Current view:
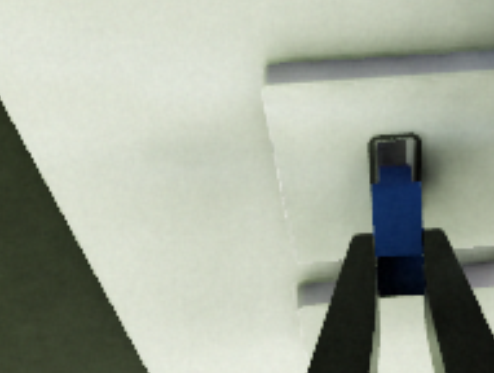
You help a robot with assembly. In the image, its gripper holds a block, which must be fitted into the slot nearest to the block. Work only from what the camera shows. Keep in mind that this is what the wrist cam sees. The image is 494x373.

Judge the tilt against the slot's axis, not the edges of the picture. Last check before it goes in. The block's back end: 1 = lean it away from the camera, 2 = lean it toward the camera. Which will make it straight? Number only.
1

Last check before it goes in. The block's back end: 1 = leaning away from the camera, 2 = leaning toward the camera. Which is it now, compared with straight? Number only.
2

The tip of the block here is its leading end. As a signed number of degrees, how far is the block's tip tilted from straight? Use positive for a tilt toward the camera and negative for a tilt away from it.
-10°

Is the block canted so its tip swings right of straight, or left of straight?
Right

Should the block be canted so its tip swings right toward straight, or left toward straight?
Left

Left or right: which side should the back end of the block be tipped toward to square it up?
Right

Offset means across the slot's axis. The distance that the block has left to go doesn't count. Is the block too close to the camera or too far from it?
Too far

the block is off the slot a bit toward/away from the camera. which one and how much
away, 3.5 mm
